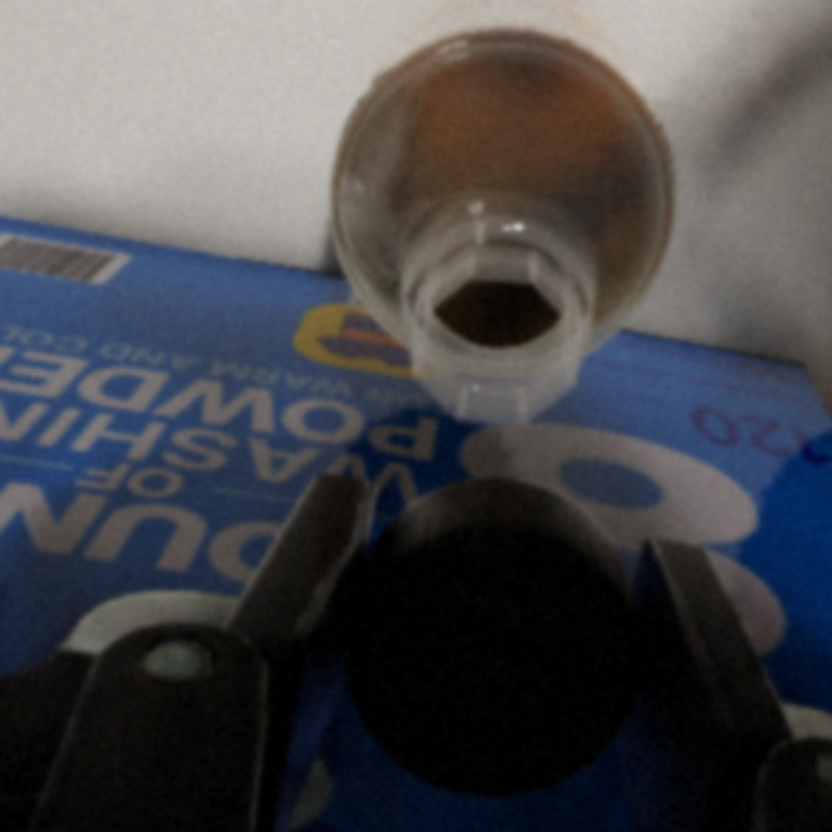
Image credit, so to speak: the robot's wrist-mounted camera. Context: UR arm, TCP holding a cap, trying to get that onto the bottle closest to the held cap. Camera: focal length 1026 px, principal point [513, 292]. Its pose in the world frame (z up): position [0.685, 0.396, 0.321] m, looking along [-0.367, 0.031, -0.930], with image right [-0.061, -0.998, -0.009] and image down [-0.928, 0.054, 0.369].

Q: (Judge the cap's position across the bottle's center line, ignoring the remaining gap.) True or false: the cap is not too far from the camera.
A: False
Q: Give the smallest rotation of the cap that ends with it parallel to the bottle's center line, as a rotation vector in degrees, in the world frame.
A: [-2, -12, 0]
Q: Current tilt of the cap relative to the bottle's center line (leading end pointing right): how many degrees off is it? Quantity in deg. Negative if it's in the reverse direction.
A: -1
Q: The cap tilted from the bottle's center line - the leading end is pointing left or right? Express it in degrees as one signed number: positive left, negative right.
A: 1
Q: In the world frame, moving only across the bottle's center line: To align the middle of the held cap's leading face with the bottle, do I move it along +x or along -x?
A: +x
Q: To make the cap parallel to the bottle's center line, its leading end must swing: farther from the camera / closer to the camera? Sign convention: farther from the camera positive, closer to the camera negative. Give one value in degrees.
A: -12
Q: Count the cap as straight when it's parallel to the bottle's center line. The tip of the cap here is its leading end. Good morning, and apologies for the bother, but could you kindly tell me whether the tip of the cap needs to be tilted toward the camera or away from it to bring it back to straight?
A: Toward
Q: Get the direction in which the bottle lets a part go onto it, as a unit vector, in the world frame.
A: [0.00, 0.00, -1.00]
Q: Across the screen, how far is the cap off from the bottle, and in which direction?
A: 1.3 mm to the right
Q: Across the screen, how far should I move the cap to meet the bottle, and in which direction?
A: 1.3 mm to the left
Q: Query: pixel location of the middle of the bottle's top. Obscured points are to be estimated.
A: [496, 350]
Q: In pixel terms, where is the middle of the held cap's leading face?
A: [494, 606]
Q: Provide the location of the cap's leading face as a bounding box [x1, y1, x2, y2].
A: [358, 477, 630, 730]
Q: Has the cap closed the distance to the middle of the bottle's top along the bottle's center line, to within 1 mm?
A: no
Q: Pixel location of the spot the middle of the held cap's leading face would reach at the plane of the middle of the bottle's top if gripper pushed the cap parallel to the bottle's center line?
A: [501, 441]
